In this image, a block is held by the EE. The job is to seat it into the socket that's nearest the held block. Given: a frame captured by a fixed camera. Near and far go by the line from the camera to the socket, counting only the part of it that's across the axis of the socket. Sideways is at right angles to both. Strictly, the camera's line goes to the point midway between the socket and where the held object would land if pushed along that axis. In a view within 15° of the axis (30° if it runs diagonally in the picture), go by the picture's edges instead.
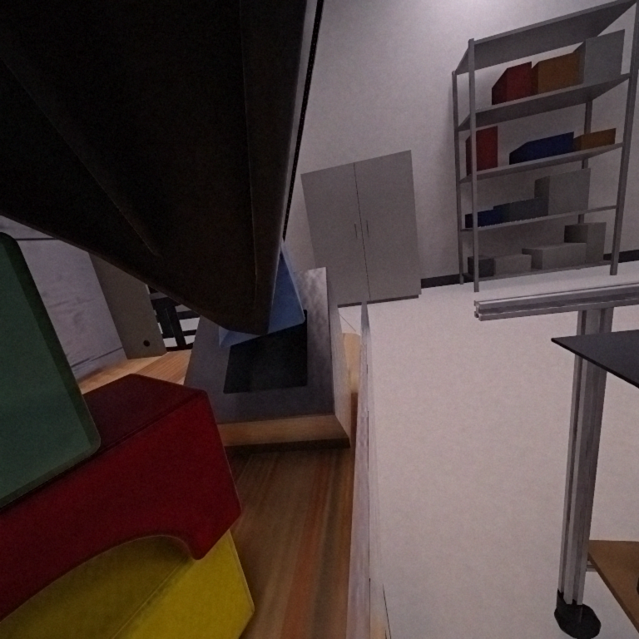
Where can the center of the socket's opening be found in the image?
(267, 349)

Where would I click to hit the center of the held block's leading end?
(259, 302)

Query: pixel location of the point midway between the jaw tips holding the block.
(254, 293)

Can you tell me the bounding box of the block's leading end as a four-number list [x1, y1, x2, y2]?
[219, 263, 306, 349]

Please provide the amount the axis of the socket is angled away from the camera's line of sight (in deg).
35°

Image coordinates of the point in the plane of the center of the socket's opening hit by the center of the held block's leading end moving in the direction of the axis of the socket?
(272, 322)

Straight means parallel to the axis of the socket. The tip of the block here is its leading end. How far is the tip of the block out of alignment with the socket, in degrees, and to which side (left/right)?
2 degrees, left

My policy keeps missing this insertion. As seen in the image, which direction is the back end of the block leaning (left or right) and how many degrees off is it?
Right, 2 degrees

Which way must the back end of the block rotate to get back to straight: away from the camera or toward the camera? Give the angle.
Toward the camera, 2°

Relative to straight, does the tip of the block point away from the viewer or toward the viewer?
toward

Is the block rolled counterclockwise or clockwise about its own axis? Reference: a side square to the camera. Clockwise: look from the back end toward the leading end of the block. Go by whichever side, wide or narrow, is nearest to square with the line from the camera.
clockwise

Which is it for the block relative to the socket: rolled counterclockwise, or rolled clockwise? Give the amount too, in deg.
counterclockwise, 12°

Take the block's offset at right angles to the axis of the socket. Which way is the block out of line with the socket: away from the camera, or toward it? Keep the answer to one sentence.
It is out of line away from the camera.

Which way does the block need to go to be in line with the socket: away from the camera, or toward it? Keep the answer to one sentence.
It needs to go toward the camera.

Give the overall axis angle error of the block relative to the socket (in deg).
3°
